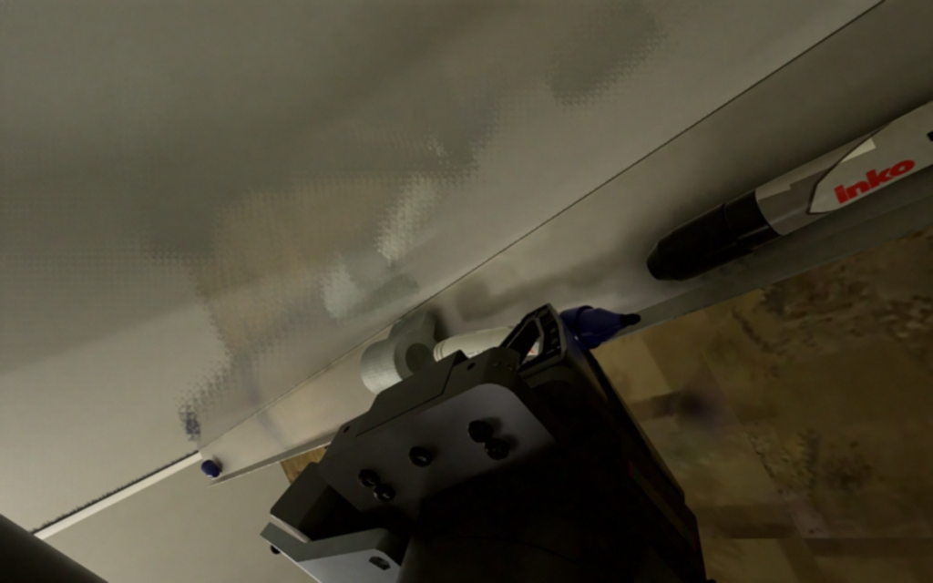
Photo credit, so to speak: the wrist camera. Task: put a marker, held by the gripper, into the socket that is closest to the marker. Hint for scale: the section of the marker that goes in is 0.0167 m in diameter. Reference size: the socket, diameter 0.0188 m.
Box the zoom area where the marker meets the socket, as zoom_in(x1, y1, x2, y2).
zoom_in(380, 300, 540, 460)
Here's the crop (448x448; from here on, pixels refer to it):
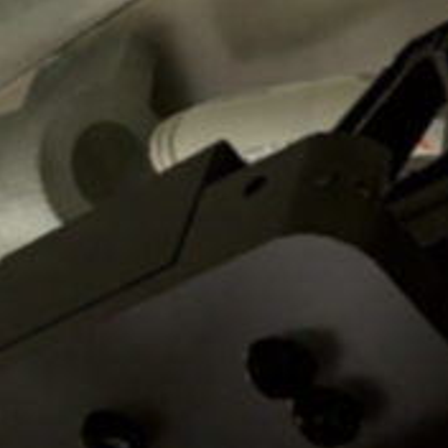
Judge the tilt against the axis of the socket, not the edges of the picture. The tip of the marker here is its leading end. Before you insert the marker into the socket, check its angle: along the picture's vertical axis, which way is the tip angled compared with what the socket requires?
Up
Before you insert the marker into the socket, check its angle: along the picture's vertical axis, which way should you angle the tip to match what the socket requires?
Down
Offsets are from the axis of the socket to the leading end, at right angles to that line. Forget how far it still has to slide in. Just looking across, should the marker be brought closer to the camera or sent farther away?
closer
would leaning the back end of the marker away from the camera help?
yes
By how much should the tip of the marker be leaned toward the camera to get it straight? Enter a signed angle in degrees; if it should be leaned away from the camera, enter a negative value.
4°
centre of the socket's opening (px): [109, 166]
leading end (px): [176, 150]
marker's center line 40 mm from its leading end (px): [301, 127]
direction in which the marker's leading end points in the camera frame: [-0.59, 0.20, 0.78]
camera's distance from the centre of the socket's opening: 29.3 cm
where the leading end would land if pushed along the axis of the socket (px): [129, 162]
